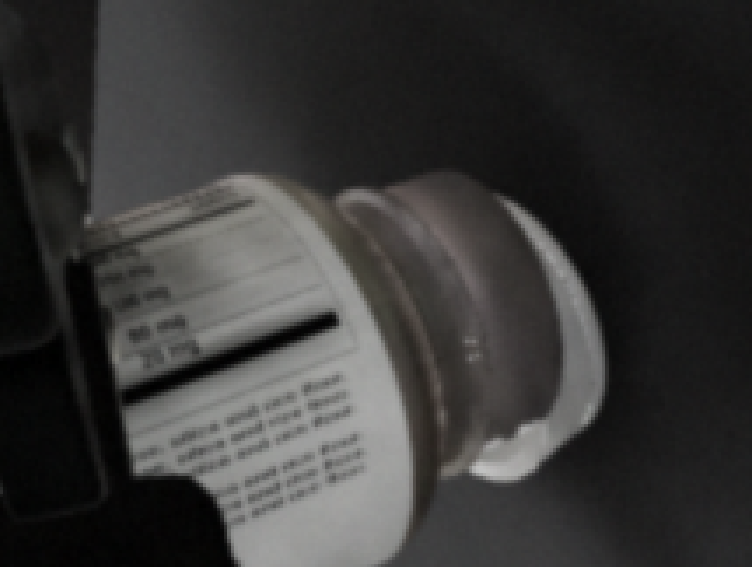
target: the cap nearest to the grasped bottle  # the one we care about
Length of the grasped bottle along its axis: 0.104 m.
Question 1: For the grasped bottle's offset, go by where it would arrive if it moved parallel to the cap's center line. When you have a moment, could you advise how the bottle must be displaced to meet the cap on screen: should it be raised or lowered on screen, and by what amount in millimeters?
Lowered, 3.9 mm

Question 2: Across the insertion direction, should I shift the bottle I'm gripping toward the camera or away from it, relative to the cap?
I should shift it away from the camera.

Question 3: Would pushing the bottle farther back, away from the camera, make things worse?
No

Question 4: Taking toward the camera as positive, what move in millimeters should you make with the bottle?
-17.4 mm

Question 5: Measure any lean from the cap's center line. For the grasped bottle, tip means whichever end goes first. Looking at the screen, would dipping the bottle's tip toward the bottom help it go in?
No

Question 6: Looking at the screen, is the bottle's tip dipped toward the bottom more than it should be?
Yes
